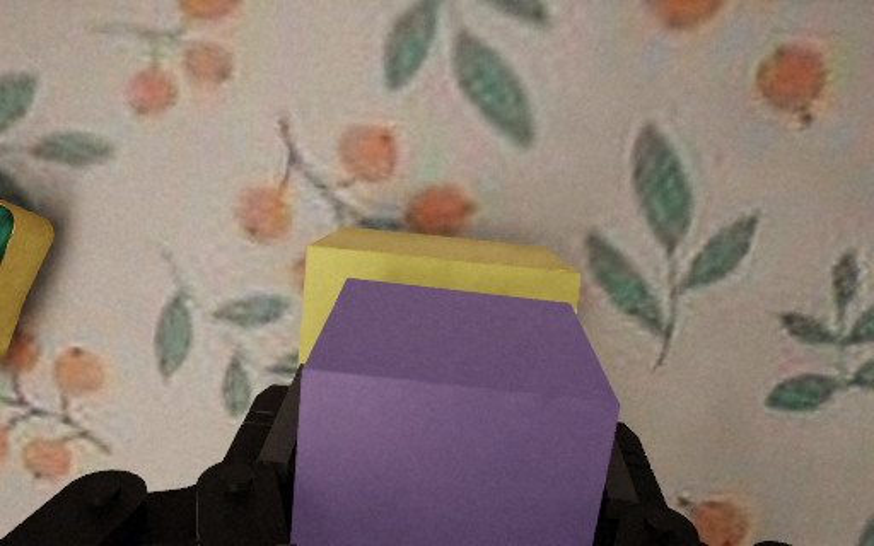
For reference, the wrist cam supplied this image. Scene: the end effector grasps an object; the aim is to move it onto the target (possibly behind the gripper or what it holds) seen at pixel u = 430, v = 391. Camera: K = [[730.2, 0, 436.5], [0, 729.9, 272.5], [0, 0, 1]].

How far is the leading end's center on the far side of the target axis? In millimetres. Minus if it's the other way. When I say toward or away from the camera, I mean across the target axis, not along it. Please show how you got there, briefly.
Leading end at (446, 392), target at (430, 391)
Gap along the axis ≈ 20.2 mm
Pushed straight on, it lands at (445, 369)
Its miss has a component of 21.9 px toward the camera
Scale that way ≈ 3.76 px/mm
Offset = 21.9 / 3.76 = 5.8 mm
=> -5.8

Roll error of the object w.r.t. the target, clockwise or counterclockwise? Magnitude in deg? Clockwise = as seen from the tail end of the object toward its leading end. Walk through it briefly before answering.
Across its leading end, its midline runs from (337, 380) to (553, 404)
Matched to the target, that would run from (337, 381) to (554, 403)
So it's rolled about 1° clockwise
=> Clockwise, 1°

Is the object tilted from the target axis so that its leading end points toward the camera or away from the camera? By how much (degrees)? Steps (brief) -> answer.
If it were straight, the object would be seen about 17° from end-on
It's seen about 26° from end-on
Its tail end leans 26 - 17 = 9° away from the camera, so its leading end points toward the camera
=> Toward, 9°

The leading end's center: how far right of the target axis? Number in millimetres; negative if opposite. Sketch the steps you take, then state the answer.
Leading end at (446, 392), target at (430, 391)
Gap along the axis ≈ 20.2 mm
Pushed straight on, it lands at (445, 369)
Its miss has a component of 14.2 px right
Scale that way ≈ 3.87 px/mm
Offset = 14.2 / 3.87 = 3.7 mm
=> 3.7

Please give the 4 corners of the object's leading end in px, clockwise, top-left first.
(346, 276), (571, 302), (537, 499), (330, 476)

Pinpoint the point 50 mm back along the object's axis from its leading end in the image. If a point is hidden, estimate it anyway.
(443, 525)

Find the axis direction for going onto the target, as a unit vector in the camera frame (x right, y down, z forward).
[0.00, -0.13, 0.99]
